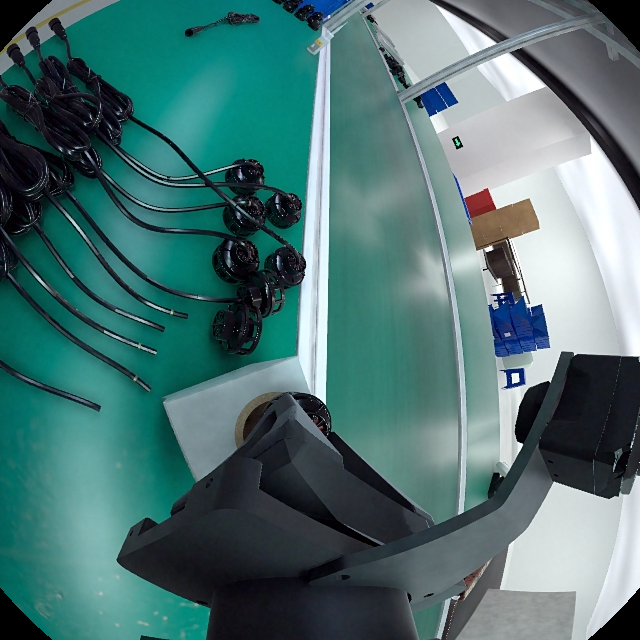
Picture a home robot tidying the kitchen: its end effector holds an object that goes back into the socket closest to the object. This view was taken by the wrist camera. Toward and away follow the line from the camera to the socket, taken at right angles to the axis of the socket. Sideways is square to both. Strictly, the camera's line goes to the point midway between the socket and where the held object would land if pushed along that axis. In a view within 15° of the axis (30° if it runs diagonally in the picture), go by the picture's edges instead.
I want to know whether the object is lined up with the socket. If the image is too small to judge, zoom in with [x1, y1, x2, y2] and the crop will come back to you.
[200, 330, 350, 480]
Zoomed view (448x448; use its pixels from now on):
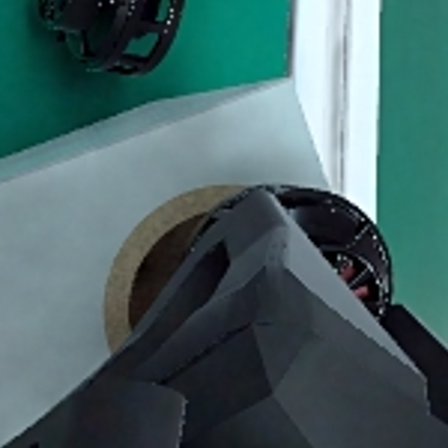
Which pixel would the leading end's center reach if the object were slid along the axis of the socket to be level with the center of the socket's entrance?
[266, 276]
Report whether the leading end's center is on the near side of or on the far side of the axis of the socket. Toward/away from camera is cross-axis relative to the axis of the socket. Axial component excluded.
Far side
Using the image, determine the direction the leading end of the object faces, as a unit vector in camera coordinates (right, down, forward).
[-0.47, 0.14, 0.87]
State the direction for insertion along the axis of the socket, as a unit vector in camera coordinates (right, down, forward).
[-0.44, 0.18, 0.88]
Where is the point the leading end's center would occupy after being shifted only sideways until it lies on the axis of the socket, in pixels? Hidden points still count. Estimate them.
[234, 312]
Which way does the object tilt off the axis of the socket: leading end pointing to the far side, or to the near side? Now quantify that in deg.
3° to the near side
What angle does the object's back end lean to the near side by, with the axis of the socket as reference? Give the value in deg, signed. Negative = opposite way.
-3
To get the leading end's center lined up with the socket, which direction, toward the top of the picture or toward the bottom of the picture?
Down
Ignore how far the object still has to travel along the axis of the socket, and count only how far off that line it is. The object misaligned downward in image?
No
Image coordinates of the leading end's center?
[271, 279]
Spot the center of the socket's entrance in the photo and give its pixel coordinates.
[229, 309]
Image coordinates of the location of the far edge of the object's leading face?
[347, 317]
